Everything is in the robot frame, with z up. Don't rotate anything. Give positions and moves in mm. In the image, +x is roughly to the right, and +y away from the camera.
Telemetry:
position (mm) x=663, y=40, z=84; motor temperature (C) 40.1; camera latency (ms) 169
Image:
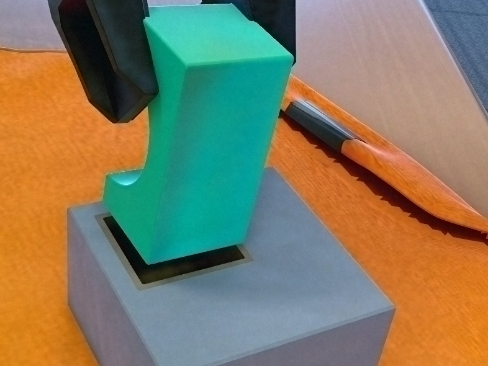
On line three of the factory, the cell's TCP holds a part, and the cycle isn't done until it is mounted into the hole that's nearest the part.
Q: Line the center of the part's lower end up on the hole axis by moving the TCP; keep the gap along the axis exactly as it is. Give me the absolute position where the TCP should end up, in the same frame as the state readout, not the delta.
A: x=664, y=38, z=84

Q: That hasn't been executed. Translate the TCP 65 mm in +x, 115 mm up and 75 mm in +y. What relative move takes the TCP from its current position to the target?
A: x=65, y=75, z=115
